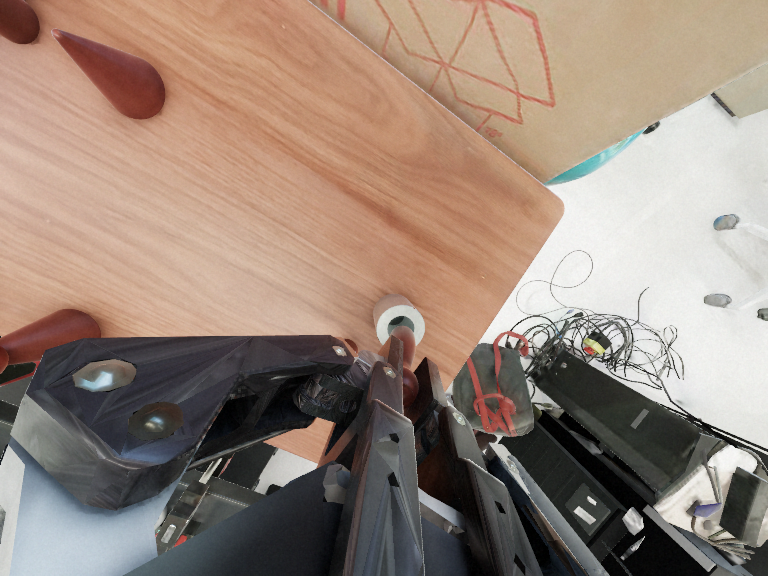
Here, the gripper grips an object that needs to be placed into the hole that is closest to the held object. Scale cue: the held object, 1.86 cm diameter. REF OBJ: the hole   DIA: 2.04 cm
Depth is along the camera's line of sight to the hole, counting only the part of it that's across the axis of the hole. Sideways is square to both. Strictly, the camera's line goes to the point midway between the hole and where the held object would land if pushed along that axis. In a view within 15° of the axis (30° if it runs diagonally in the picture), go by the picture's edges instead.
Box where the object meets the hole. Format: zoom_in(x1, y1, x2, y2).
zoom_in(350, 280, 450, 380)
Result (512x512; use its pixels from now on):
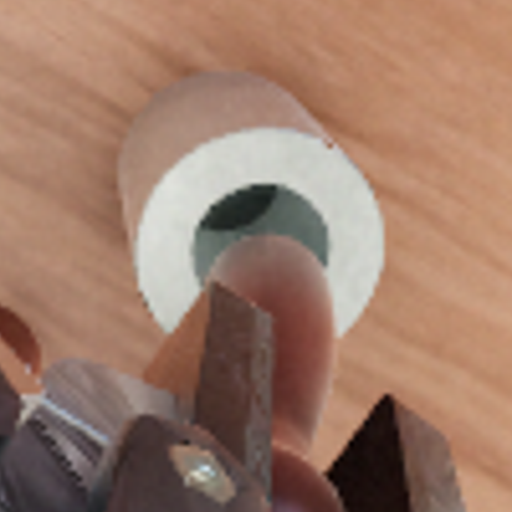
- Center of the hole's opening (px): [261, 251]
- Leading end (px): [267, 291]
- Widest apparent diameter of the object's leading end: 125 px
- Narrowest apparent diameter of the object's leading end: 117 px
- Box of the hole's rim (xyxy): [191, 183, 330, 317]
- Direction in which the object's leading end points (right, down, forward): [0.10, -0.15, 0.98]
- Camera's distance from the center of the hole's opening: 17.4 cm
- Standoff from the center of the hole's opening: 3 mm
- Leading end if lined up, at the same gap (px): [264, 257]
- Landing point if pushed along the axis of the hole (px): [264, 284]
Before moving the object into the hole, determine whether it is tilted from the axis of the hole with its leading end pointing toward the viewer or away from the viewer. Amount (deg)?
Away, 6°
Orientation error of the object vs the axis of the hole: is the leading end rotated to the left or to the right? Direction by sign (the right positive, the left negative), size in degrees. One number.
10
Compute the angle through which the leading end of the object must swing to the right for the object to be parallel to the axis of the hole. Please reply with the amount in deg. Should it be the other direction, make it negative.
-10
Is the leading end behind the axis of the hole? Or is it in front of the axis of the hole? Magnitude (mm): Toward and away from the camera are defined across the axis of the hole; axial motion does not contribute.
Behind, 5 mm
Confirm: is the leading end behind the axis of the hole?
Yes
